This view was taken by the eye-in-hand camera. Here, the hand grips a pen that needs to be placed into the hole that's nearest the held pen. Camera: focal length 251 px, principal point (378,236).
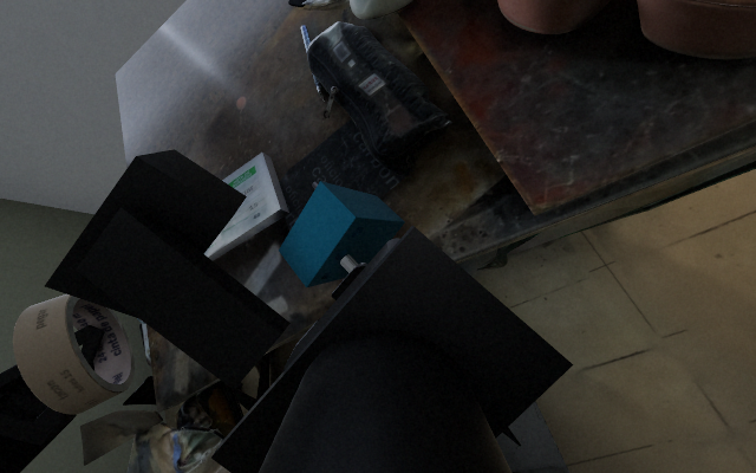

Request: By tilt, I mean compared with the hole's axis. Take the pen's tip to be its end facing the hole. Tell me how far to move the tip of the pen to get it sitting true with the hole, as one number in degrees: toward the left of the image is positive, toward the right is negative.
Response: -2°

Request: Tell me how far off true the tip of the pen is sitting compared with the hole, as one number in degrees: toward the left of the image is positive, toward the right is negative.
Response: 2°

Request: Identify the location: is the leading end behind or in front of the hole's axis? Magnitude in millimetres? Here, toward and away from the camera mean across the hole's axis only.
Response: Hard to tell from this view: somewhere between 2 mm in front and 8 mm behind. I'd look again from closer, or from another side.

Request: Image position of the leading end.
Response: (345,259)

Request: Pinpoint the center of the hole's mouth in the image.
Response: (341,254)

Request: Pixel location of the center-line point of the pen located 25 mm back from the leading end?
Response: (366,282)

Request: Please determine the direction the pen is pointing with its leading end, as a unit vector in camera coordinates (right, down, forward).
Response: [-0.68, -0.64, 0.37]

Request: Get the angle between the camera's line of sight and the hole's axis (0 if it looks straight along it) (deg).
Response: 66

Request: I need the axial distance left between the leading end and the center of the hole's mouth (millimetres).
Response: 5

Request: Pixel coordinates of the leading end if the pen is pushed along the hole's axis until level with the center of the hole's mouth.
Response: (341,255)
